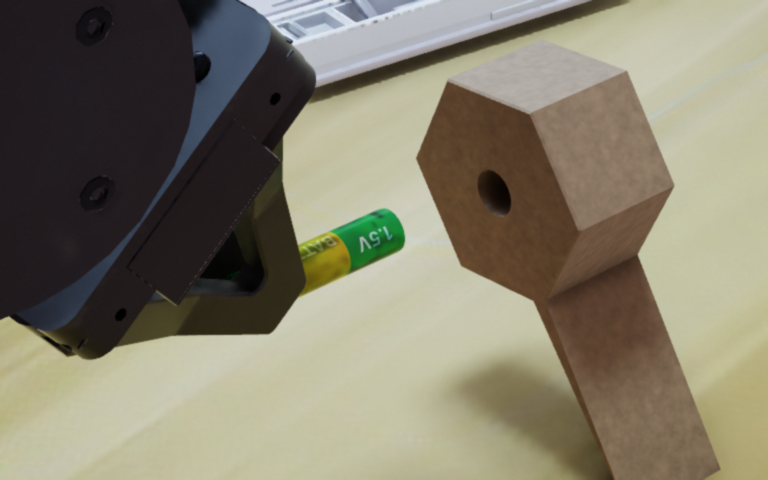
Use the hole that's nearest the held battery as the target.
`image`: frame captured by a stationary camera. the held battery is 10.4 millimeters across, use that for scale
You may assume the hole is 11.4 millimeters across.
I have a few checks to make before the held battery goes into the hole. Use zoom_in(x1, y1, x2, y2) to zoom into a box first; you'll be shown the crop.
zoom_in(260, 30, 590, 360)
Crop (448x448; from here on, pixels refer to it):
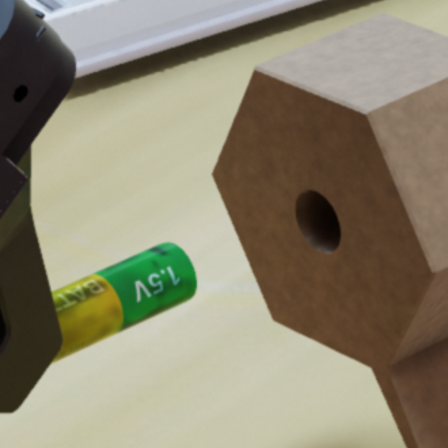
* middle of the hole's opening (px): [317, 221]
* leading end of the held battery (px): [178, 270]
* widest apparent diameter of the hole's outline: 68 px
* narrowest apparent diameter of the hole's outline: 39 px
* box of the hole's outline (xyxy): [295, 189, 340, 253]
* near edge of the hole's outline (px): [335, 213]
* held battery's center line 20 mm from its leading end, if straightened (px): [81, 314]
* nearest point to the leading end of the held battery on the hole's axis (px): [178, 285]
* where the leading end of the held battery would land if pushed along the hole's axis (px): [318, 207]

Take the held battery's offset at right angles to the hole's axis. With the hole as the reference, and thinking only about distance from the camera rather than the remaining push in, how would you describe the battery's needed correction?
Further from the camera

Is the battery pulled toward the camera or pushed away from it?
pulled

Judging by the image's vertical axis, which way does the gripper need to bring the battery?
Down

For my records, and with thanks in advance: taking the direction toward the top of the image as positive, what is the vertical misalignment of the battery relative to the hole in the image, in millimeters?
+2.2 mm

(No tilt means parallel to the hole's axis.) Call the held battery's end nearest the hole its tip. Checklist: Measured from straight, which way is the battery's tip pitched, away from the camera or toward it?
The tip is pitched 2° away from the camera.
